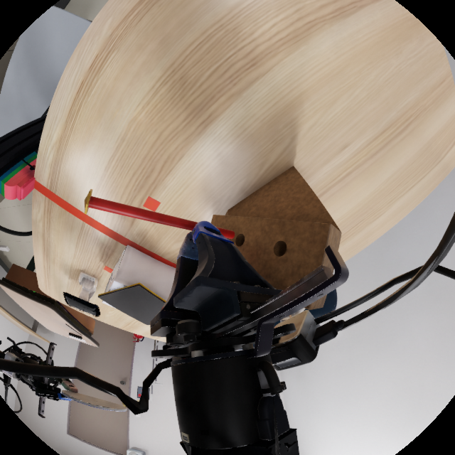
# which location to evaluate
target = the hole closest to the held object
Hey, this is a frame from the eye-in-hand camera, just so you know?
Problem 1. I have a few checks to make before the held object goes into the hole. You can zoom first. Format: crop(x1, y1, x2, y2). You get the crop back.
crop(180, 190, 280, 290)
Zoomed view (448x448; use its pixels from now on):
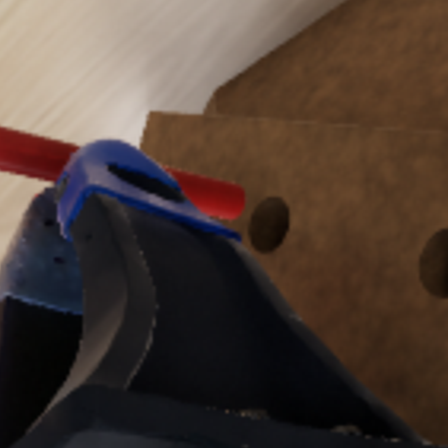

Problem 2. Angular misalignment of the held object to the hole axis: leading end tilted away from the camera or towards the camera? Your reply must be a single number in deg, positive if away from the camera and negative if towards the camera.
1
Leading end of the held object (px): (240, 203)
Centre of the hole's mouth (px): (268, 224)

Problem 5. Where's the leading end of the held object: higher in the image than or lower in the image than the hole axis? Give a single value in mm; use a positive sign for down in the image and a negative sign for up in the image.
-2.6

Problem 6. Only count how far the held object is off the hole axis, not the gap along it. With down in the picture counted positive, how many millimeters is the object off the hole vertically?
-2.6 mm
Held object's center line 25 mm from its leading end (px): (147, 182)
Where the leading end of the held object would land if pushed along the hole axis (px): (265, 211)
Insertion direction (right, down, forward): [0.75, 0.26, 0.60]
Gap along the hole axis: 7.7 mm

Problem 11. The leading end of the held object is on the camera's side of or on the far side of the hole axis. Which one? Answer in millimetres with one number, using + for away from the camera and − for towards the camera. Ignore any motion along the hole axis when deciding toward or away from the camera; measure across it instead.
2.3

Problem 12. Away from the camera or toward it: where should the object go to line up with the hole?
Toward it

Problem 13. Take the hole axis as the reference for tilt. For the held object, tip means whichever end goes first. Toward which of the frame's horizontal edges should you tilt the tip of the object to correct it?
Toward the bottom edge

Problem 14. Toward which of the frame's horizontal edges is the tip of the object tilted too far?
Toward the top edge
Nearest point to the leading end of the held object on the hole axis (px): (243, 216)
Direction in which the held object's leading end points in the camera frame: [0.76, 0.19, 0.62]
